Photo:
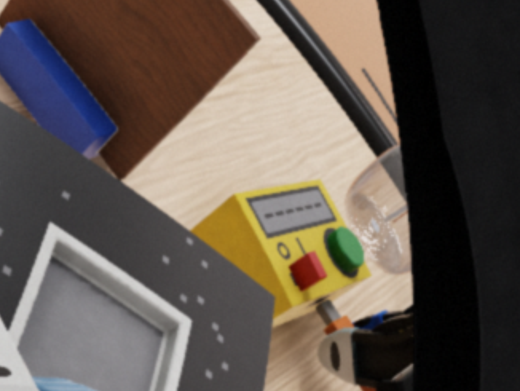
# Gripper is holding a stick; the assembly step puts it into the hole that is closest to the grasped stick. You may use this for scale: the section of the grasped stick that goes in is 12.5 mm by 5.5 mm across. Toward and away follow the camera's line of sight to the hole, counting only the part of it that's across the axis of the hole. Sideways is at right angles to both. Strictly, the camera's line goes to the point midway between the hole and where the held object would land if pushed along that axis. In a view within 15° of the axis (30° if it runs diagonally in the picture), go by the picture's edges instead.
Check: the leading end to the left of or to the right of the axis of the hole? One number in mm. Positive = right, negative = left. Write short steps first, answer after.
Leading end at x=321, y=303, hole at x=319, y=300
Gap along the axis ≈ 1.4 mm
Pushed straight in, it lands at x=320, y=301
Its miss has a component of 1.1 px right
Scale that way ≈ 1.6 px/mm
Offset = 1.1 / 1.6 = 0.7 mm
=> 0.7
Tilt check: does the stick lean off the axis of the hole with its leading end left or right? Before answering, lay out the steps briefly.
Leading end at x=321, y=303
10 mm back along its center line: x=330, y=316
If it were straight, that would be at x=328, y=318
The difference has a component of 2.5 px right
At about 1.6 px/mm, that's 2.5 / 1.6 = 1.6 mm
Its back end leans asin(1.6 / 10) = 9° that way, so its leading end points left
=> Left
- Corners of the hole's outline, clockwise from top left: x=309, y=305, x=318, y=300, x=329, y=295, x=320, y=301
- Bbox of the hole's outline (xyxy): [309, 295, 329, 305]
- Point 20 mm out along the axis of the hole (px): x=333, y=331
